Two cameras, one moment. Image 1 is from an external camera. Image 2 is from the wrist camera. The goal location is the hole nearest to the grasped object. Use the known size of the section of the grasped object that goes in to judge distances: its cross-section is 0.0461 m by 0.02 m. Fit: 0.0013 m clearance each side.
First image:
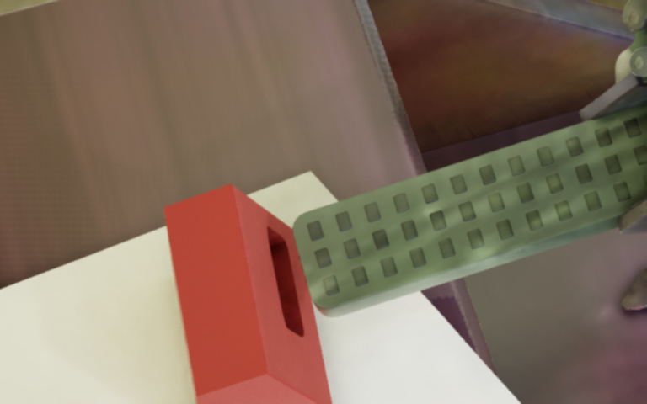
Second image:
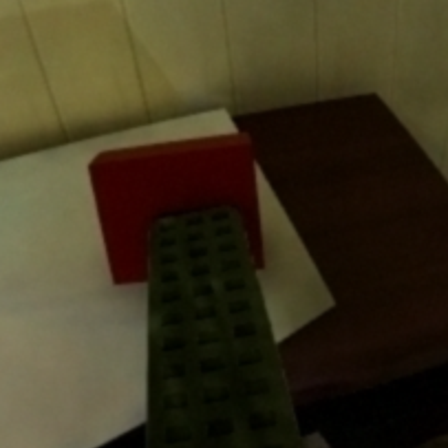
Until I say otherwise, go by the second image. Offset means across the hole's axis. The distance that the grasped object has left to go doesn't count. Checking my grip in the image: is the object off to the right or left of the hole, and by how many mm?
Left, 1.6 mm
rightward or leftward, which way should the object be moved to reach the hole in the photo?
rightward
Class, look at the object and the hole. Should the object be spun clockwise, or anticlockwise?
clockwise
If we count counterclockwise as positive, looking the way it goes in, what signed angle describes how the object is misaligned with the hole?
3.1°
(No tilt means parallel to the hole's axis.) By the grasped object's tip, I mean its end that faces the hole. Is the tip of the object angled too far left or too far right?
Too far left
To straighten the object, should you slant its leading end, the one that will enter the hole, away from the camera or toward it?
away
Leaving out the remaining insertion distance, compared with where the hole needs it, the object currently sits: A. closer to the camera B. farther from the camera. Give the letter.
A
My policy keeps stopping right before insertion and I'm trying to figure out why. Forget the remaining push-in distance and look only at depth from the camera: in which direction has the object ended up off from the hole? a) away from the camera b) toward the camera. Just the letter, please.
b
